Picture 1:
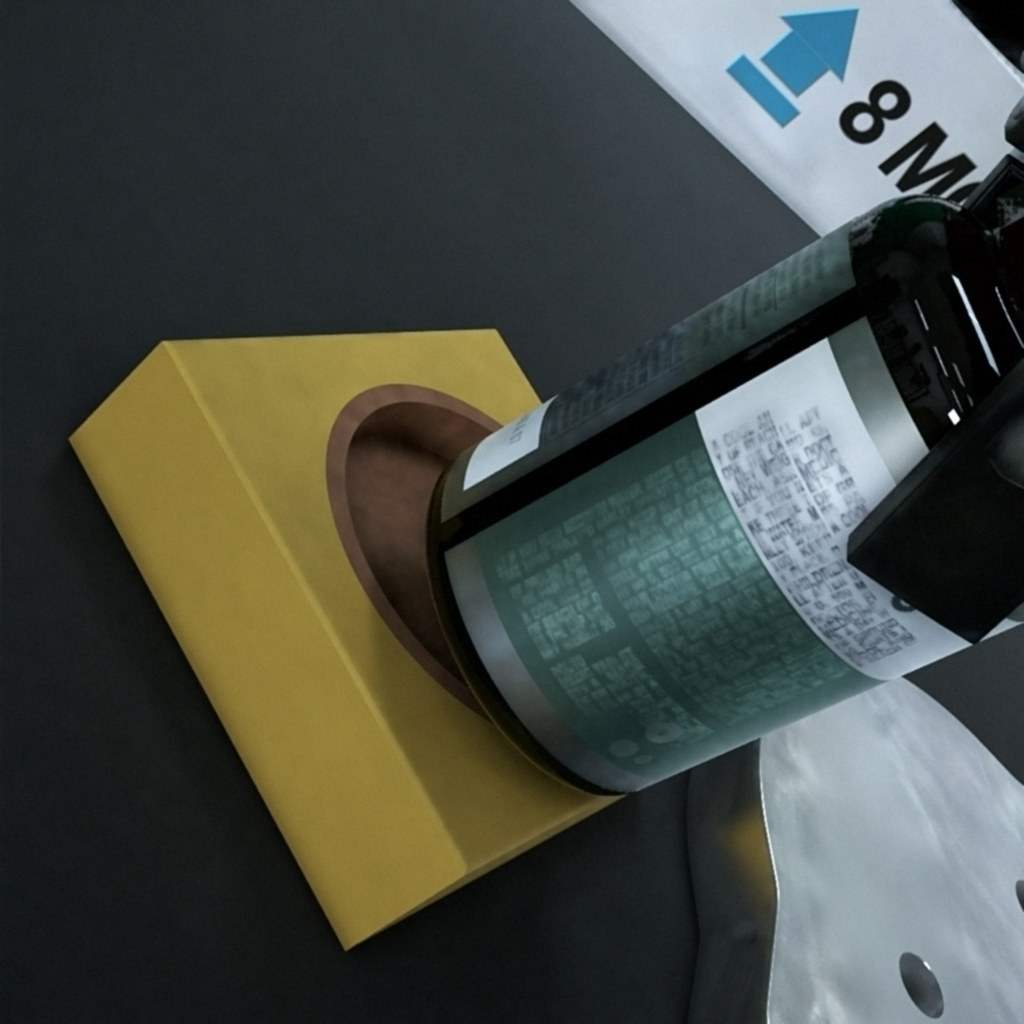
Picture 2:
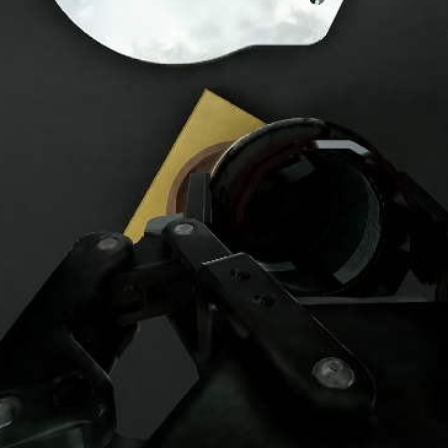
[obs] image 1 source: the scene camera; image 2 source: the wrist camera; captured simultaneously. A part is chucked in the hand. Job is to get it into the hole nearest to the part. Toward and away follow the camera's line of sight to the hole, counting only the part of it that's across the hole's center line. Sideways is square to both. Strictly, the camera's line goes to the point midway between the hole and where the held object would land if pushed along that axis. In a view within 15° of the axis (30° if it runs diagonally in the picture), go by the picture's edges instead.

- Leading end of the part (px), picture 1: x=536, y=626
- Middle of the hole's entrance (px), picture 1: x=494, y=557
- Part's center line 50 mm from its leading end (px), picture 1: x=787, y=497
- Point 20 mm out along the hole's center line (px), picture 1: x=572, y=496
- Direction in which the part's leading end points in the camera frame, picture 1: [-0.77, 0.43, 0.47]
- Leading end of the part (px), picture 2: x=267, y=195
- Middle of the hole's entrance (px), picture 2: x=239, y=212
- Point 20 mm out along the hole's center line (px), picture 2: x=242, y=223
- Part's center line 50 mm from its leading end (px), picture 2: x=285, y=205
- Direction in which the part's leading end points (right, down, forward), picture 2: [-0.01, 0.01, 1.00]
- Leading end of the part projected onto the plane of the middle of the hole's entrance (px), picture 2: x=266, y=193
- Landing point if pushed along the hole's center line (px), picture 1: x=517, y=640

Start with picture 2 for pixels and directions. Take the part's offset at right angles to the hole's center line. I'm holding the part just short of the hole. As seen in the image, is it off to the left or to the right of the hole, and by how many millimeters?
To the right, 16.8 mm

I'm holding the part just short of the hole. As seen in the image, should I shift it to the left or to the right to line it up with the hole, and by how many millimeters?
To the left, 16.8 mm

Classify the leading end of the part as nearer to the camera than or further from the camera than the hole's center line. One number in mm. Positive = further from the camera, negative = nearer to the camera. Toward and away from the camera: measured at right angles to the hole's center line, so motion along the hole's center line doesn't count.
-3.6

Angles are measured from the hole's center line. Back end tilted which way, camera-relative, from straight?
Toward the camera.
